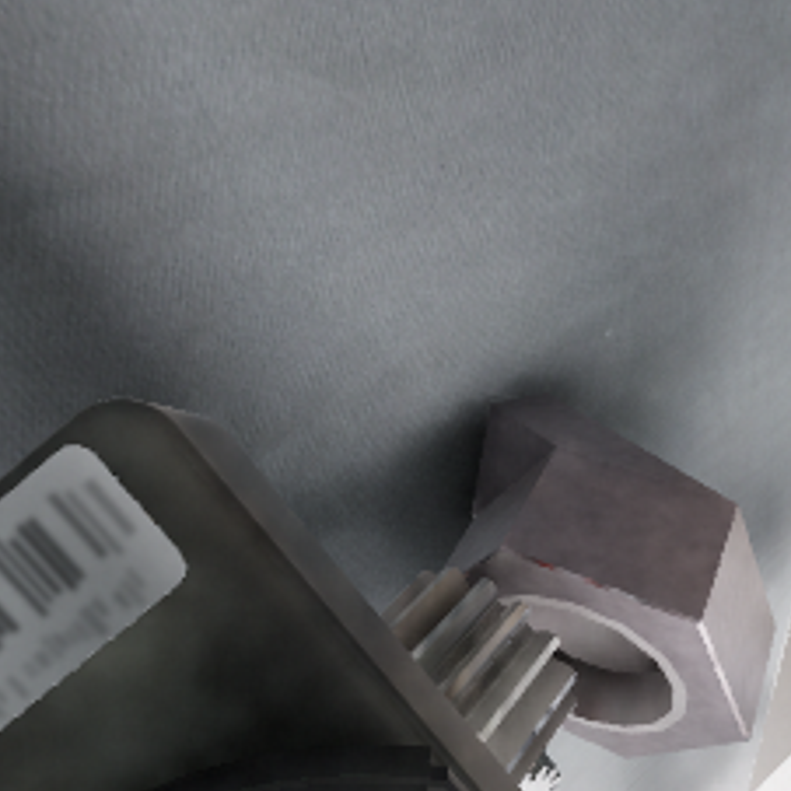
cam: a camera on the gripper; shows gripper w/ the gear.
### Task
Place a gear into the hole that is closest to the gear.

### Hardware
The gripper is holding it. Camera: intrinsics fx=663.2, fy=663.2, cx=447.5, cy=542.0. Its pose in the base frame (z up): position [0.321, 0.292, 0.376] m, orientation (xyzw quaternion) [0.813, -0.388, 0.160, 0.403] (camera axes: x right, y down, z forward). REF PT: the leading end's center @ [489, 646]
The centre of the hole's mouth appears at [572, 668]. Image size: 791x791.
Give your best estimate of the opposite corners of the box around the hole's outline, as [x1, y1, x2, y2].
[483, 604, 672, 726]
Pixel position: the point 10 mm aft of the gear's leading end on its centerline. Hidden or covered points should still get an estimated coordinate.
[461, 679]
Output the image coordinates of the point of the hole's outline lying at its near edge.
[600, 622]
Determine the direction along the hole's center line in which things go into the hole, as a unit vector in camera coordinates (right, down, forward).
[0.45, -0.71, 0.54]
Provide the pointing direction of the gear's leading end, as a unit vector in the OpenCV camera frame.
[0.60, -0.57, 0.56]
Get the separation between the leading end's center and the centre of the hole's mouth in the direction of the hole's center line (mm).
7.9
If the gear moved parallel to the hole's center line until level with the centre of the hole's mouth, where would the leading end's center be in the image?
[504, 617]
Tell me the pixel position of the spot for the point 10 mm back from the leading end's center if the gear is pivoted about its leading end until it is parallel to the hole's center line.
[468, 685]
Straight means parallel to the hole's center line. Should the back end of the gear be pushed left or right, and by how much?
Right, 11°
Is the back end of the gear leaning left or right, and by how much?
Left, 11°
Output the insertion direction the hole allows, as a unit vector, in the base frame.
[0.80, -0.38, -0.46]
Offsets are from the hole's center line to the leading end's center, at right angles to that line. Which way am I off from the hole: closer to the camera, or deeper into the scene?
Closer to the camera.
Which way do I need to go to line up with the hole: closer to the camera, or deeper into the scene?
Deeper into the scene.
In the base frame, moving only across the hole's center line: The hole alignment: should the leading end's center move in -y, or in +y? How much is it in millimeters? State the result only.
13.9 mm -y
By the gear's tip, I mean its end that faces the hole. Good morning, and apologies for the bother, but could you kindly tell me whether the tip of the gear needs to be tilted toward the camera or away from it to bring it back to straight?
Toward
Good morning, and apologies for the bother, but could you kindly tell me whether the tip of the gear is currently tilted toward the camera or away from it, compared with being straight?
Away
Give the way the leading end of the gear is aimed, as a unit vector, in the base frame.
[0.79, -0.52, -0.31]
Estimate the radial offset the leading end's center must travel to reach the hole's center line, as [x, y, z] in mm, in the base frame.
[1.0, -13.9, 13.4]
